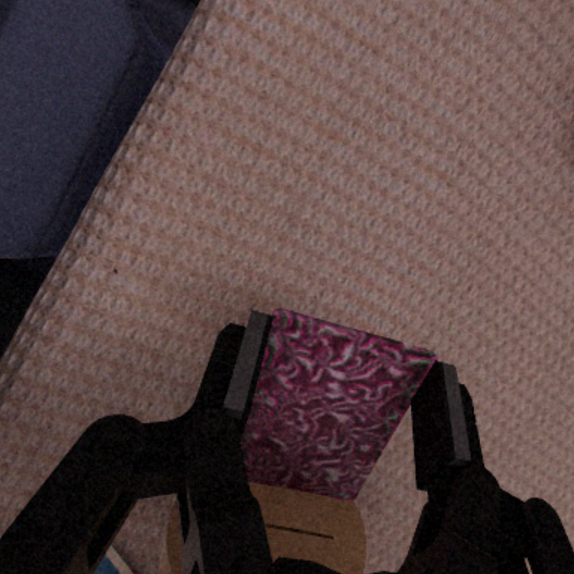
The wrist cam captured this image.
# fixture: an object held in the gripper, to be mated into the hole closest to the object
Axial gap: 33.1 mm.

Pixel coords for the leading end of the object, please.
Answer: (289, 488)
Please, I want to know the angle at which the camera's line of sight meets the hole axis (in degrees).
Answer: 34.8°
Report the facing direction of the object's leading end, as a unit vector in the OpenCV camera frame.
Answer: [-0.36, 0.77, 0.52]
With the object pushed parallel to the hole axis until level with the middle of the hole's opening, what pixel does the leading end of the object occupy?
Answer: (269, 534)
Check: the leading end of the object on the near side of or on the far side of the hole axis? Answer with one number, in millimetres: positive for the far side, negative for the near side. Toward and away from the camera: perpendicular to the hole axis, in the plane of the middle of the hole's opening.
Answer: -4.5
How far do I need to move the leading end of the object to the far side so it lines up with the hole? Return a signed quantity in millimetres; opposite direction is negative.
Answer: 4.5
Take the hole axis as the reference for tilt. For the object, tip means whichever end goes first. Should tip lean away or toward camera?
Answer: toward
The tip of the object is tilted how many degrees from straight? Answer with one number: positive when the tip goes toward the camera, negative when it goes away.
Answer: -3.2°
